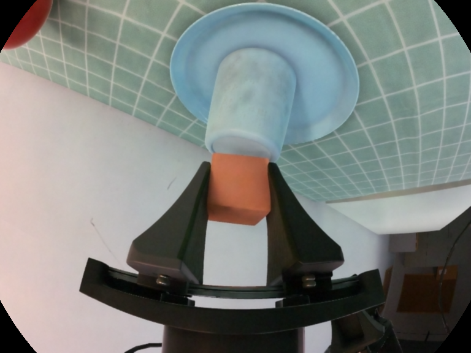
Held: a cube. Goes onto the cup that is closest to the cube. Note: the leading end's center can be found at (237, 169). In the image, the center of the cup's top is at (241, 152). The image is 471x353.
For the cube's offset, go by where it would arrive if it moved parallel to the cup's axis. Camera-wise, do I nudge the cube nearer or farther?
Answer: farther

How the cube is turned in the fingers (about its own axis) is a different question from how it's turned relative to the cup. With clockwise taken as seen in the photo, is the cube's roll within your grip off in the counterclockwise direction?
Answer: No

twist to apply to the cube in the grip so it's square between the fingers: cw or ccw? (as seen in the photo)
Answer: ccw

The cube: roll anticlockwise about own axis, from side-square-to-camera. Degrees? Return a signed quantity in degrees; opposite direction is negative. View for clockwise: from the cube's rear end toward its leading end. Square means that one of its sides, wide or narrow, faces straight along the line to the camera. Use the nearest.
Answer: -7

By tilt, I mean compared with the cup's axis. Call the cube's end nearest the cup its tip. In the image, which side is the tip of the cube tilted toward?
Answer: Left

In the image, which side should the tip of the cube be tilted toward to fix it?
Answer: Right

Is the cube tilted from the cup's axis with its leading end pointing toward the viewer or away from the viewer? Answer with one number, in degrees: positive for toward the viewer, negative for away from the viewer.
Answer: -10

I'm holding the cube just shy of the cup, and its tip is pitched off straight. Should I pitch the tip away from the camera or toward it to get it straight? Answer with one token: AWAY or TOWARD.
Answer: TOWARD

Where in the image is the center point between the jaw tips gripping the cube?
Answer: (239, 172)

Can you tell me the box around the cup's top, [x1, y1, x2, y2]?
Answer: [204, 131, 278, 167]

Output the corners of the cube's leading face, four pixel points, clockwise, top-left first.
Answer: (212, 151), (269, 158), (256, 183), (211, 178)

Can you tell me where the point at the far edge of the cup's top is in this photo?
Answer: (238, 166)

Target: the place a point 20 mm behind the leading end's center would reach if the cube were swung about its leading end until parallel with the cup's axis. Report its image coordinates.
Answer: (231, 197)

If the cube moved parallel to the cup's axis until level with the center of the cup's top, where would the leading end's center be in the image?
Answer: (241, 150)

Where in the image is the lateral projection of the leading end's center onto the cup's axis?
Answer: (237, 171)
